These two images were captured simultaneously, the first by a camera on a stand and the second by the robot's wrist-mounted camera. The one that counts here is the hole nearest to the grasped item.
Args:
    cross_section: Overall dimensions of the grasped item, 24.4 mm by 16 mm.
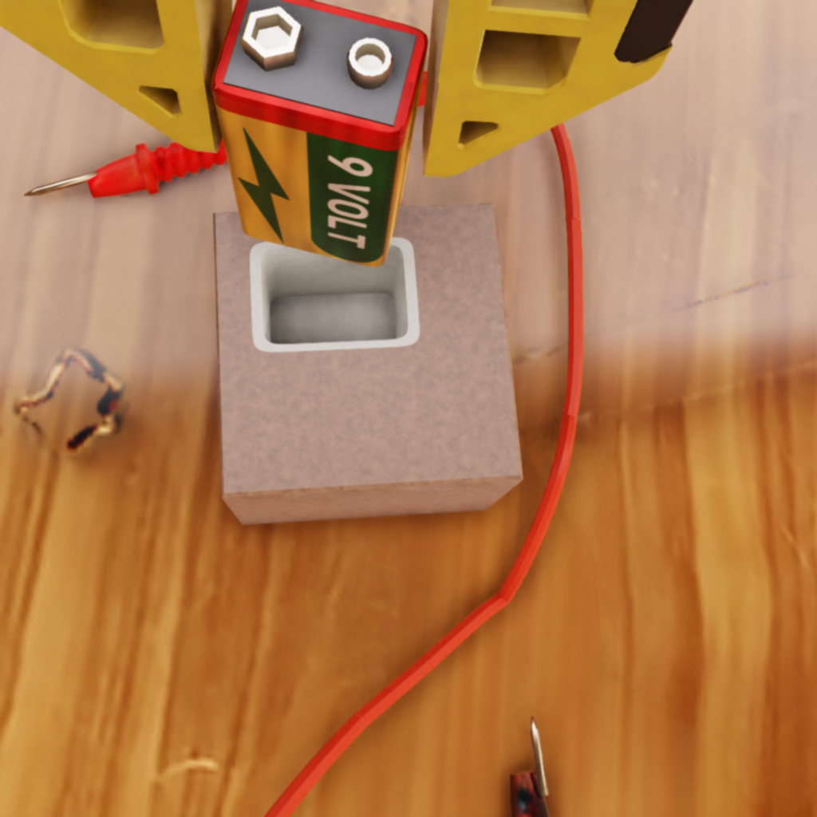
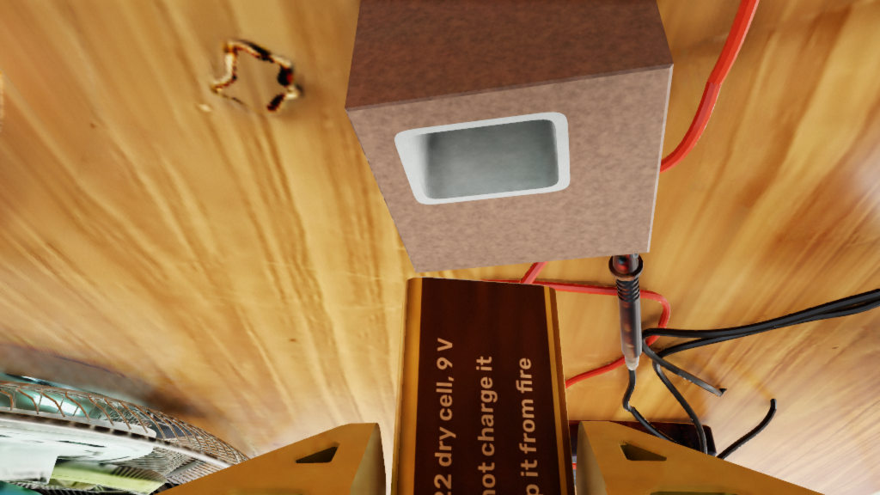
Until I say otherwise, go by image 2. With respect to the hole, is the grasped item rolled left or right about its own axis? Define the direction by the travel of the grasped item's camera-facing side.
Right

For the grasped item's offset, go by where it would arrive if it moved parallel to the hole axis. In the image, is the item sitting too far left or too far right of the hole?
Left

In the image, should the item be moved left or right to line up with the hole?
Right

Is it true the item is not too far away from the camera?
Yes

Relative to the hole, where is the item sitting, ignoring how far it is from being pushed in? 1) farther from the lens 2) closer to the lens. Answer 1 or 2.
2

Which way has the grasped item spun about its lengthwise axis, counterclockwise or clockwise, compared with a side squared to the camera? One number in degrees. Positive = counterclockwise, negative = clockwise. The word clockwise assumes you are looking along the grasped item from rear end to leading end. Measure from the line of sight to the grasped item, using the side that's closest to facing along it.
-9

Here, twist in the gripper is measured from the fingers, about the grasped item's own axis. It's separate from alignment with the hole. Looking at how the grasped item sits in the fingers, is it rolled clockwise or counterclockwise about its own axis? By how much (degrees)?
Clockwise, 10°

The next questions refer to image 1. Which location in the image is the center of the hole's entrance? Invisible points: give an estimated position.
(334, 293)

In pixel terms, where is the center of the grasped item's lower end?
(323, 210)

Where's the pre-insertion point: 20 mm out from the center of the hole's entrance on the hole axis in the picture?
(335, 256)

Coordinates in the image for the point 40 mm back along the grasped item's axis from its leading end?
(321, 82)

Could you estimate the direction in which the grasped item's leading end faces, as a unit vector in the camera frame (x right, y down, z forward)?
[-0.08, 0.21, 0.97]

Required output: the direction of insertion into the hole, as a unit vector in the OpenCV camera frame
[-0.08, 0.22, 0.97]

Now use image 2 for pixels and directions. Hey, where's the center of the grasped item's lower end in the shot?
(475, 301)

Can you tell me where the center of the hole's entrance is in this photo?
(485, 162)

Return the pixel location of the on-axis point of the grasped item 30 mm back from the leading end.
(478, 488)

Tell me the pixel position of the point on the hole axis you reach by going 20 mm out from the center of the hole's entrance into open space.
(487, 244)

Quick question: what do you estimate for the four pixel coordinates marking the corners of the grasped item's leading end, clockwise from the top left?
(405, 272), (559, 282), (536, 327), (400, 318)

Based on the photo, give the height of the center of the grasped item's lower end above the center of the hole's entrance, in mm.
33.3 mm

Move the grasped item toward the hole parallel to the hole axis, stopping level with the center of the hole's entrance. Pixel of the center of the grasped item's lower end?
(473, 153)

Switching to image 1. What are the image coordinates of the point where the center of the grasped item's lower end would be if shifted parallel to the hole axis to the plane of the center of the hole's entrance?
(324, 280)
